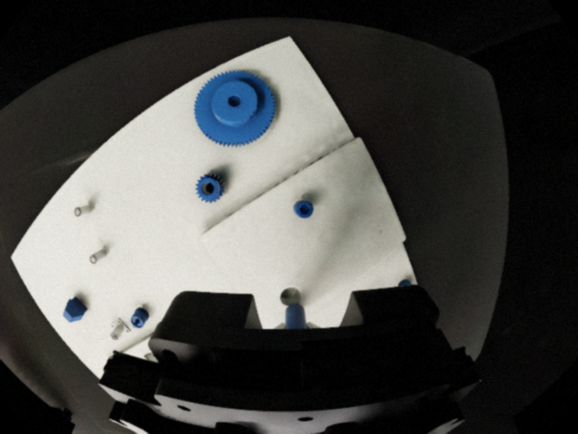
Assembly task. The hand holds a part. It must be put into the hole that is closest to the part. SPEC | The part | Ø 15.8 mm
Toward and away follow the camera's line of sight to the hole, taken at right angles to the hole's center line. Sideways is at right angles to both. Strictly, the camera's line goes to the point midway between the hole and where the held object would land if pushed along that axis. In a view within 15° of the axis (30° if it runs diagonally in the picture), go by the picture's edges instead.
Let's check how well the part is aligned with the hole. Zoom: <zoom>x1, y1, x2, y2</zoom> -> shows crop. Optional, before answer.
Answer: <zoom>250, 280, 350, 380</zoom>
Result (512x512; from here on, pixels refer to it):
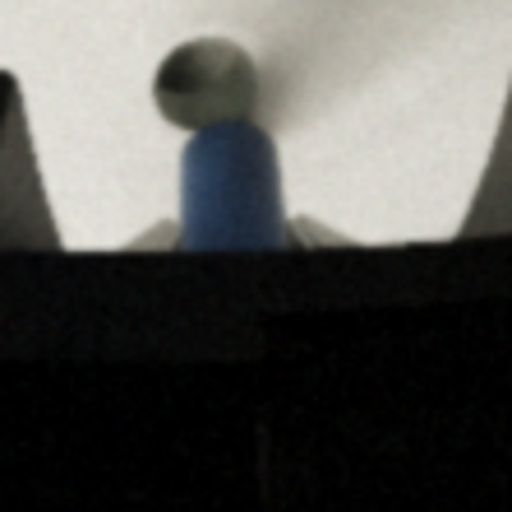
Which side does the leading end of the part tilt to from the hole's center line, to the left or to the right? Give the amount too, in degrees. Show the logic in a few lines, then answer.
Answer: Leading end at [229, 160]
20 mm back along its center line: [232, 231]
If it were straight, that would be at [263, 229]
The difference has a component of 28.5 px to the left
At about 6.95 px/mm, that's 28.5 / 6.95 = 4.1 mm
Its rear end leans asin(4.1 / 20) = 12° that way, so its leading end points to the right
Answer: 12 degrees right
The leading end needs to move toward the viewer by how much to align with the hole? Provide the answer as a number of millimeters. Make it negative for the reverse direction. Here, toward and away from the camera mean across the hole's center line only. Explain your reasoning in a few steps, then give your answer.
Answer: Leading end at [229, 160], hole at [206, 85]
Gap along the axis ≈ 7.9 mm
Pushed straight in, it lands at [218, 136]
Its miss has a component of 51.6 px away from the viewer
Scale that way ≈ 5.19 px/mm
Offset = 51.6 / 5.19 = 9.9 mm
Answer: 9.9
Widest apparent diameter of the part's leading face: 100 px
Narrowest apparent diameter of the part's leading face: 83 px
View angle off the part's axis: 31 degrees
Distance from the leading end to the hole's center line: 10.1 mm
